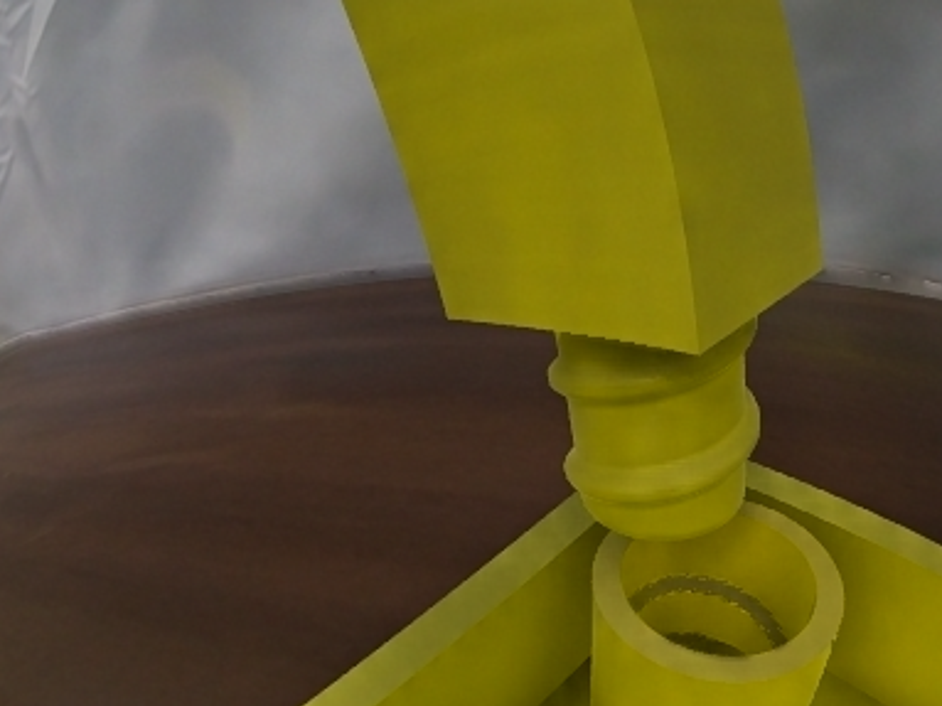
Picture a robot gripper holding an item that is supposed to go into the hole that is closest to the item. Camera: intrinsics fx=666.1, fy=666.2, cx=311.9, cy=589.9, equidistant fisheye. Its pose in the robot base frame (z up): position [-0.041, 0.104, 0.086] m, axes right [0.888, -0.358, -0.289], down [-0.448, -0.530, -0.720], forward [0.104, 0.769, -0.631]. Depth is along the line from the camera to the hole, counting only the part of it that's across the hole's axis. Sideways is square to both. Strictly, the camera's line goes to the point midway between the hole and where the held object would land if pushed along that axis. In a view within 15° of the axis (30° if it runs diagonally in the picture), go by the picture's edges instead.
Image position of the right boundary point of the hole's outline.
[818, 589]
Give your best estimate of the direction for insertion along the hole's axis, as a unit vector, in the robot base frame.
[0.00, 0.00, -1.00]
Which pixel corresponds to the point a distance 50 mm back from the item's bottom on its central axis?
[589, 49]
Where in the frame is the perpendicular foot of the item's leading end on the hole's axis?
[726, 529]
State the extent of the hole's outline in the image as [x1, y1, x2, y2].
[620, 511, 816, 657]
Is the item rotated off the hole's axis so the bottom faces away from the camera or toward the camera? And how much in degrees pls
Toward, 3°
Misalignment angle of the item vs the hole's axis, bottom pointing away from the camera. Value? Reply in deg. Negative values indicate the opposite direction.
-3
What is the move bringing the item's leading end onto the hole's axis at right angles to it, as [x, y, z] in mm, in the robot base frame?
[0.5, -10.0, 0.0]
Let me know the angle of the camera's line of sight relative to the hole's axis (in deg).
48°
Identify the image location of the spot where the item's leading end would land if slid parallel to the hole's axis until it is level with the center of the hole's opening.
[661, 537]
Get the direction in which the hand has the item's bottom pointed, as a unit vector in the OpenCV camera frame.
[0.33, 0.76, 0.56]
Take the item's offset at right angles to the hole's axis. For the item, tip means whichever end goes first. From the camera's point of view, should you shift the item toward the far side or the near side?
The near side
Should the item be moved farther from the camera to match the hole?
No
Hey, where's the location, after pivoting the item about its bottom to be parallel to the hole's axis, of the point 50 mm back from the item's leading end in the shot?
[624, 44]
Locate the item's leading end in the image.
[663, 491]
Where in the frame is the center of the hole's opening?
[720, 576]
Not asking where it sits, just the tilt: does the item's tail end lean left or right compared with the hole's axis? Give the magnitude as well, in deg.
Left, 4°
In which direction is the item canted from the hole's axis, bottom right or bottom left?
Right
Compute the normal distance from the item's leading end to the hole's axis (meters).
0.0100 m
